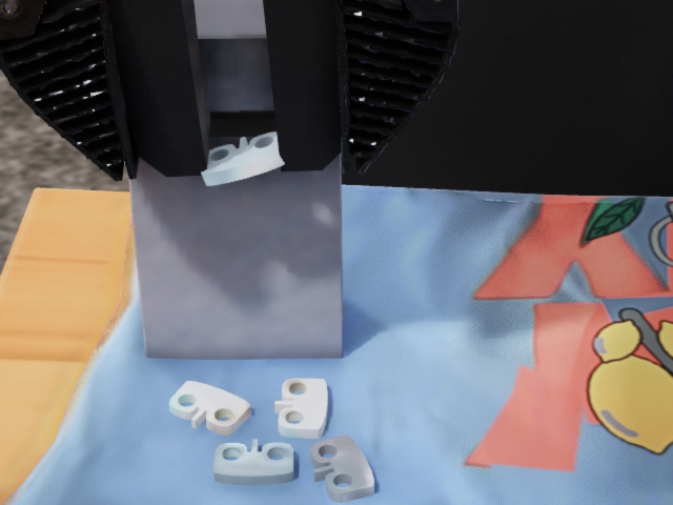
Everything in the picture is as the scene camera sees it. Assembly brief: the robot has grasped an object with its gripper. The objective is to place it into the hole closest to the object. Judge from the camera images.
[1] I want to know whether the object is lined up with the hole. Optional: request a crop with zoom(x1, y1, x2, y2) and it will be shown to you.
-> zoom(150, 0, 370, 220)
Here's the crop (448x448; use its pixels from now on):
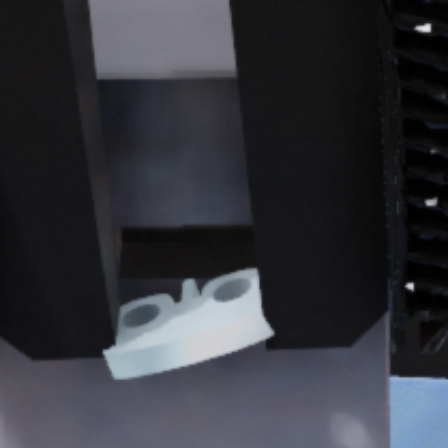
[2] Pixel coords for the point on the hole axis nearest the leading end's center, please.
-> (213,292)
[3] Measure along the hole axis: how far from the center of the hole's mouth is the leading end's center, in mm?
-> 8.0 mm
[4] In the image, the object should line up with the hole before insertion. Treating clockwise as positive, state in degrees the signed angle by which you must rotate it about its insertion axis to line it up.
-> +17.3°
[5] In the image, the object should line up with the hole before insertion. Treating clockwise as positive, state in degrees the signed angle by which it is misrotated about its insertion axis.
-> -17.3°
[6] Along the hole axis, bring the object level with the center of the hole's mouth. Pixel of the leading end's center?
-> (196,251)
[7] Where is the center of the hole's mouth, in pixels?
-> (215,252)
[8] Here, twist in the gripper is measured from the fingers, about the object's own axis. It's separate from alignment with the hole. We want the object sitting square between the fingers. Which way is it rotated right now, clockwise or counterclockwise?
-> Right now it's rotated counterclockwise, by 15.2°.
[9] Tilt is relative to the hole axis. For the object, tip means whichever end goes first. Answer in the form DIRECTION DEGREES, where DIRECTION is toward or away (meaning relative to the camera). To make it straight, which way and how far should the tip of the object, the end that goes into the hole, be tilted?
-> toward 3.2
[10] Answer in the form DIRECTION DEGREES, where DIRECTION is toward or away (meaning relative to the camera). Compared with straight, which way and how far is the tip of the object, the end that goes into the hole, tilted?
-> away 3.2
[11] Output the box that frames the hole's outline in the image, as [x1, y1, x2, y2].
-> [115, 224, 314, 279]
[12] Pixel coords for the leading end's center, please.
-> (193,291)
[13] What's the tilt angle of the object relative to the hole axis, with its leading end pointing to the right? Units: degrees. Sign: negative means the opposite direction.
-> 0.9
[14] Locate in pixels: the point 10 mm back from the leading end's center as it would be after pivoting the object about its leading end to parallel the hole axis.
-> (190,344)
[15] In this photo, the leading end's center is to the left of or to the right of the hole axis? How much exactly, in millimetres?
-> left, 2.1 mm
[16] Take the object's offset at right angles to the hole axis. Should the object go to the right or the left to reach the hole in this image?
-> The right
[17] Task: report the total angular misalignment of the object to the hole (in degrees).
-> 3.4 deg
